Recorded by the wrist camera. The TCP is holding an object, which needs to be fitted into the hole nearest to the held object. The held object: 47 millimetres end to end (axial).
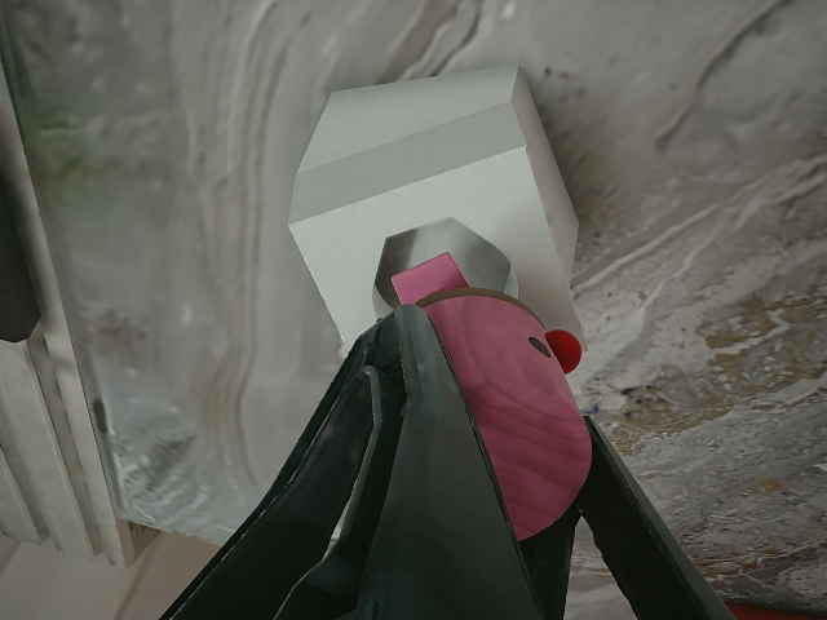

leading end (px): (449, 318)
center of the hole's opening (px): (445, 295)
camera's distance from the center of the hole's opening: 18.3 cm
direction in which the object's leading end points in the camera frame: [-0.10, -0.52, 0.85]
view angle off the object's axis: 33.0 degrees
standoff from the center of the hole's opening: 3.7 mm
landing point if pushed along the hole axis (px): (448, 308)

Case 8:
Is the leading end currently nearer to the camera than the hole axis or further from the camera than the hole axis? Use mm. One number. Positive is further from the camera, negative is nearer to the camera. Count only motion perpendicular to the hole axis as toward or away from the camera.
3.1

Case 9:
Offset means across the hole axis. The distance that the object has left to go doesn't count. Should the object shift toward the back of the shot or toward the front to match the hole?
Toward the front

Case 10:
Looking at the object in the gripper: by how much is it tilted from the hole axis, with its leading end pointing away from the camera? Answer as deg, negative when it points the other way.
0.9

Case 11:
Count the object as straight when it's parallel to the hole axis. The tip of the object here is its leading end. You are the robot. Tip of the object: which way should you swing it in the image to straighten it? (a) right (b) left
a
